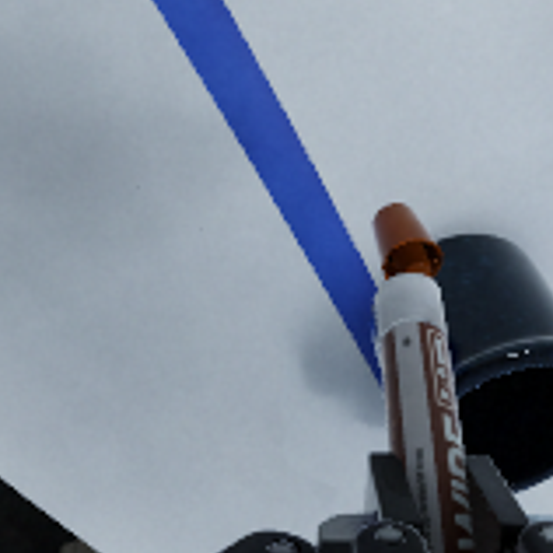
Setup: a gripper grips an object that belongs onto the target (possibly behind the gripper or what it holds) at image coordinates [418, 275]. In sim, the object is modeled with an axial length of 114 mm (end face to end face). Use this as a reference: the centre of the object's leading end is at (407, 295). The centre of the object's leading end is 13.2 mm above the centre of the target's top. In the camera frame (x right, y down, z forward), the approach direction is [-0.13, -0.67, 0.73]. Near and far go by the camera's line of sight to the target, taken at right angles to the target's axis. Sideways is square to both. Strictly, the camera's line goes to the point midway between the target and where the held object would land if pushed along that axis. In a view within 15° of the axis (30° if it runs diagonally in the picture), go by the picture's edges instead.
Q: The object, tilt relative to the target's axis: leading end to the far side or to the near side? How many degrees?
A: near side, 4°

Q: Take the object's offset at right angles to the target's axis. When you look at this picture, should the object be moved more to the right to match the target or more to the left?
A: right

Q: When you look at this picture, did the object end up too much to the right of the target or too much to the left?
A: left

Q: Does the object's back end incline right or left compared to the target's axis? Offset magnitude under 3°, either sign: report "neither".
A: left

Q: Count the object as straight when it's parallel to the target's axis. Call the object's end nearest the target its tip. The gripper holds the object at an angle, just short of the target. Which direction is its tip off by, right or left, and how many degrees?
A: Right, 11 degrees

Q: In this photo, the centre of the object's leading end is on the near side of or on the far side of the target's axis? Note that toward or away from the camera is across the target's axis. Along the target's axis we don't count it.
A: near side

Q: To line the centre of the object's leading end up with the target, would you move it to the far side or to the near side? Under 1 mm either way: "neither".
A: far side
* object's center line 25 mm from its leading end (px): (416, 368)
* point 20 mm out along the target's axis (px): (437, 320)
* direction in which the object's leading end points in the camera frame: [0.02, -0.77, 0.64]
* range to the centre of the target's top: 21.6 cm
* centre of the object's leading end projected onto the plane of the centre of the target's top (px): (395, 266)
